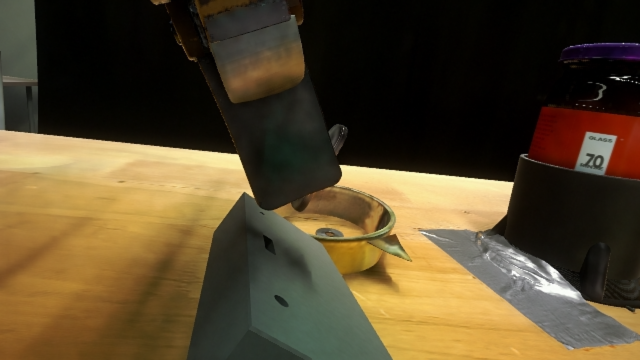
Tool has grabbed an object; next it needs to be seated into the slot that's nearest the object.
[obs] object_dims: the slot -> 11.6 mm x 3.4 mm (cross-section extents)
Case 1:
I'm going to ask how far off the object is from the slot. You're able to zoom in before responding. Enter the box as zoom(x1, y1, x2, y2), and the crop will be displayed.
zoom(220, 140, 400, 320)
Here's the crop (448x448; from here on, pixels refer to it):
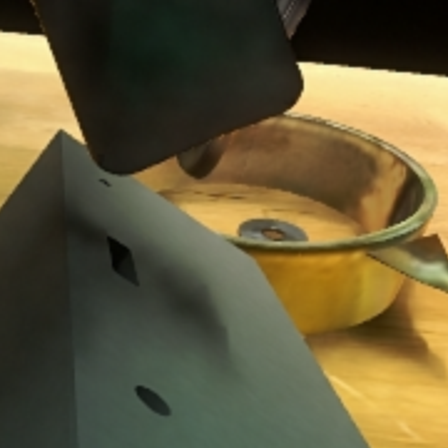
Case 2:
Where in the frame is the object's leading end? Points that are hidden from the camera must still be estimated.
(186, 171)
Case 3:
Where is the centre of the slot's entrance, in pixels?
(122, 259)
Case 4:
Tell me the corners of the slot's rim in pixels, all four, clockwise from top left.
(106, 233), (130, 249), (140, 288), (113, 271)
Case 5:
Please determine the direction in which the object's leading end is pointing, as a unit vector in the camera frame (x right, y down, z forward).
[-0.49, 0.87, 0.07]
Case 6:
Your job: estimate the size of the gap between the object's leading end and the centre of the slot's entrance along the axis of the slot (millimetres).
12.0
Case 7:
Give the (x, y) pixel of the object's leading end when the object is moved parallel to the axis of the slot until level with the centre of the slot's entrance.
(120, 258)
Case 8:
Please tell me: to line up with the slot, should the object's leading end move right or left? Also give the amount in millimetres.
0.2 mm right
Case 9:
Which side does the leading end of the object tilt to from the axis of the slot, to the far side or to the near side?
far side
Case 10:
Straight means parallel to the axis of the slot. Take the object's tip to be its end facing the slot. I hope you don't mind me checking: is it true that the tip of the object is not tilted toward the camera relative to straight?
Yes
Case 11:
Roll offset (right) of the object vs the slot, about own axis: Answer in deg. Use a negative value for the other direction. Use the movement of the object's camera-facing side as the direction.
+6
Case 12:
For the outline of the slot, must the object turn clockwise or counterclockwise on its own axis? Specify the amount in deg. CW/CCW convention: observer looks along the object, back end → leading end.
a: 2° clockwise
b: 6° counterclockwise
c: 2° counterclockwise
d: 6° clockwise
d
